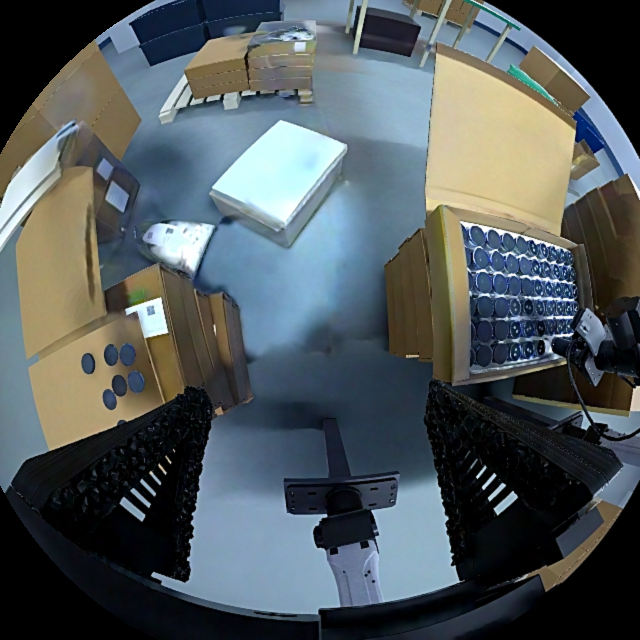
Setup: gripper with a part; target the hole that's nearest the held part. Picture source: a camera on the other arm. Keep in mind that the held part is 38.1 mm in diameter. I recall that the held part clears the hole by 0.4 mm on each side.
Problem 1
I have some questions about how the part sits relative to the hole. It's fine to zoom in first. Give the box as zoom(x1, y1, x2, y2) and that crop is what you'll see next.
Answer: zoom(500, 290, 600, 390)
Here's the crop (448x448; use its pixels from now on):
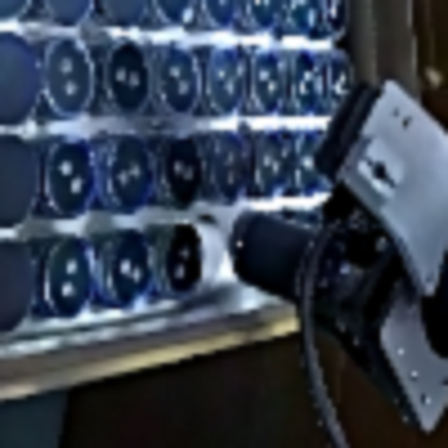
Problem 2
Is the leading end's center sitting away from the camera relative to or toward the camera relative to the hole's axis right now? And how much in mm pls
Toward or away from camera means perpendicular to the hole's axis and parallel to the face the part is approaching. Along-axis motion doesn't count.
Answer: Can't tell exactly from this view: probably between 3 mm toward and 16 mm away. I'd look again from closer, or from another side.
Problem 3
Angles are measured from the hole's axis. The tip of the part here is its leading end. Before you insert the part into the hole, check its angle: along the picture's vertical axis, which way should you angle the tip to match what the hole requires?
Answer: Down
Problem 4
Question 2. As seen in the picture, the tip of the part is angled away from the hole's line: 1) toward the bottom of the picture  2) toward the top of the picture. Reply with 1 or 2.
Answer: 2
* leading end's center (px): [254, 247]
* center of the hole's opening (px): [203, 252]
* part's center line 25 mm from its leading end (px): [290, 261]
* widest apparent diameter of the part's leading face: 76 px
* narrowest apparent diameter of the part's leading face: 33 px
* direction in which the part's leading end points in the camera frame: [-0.05, -0.19, 0.98]
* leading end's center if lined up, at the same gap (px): [242, 255]
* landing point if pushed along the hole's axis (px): [216, 245]
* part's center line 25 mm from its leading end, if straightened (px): [291, 250]
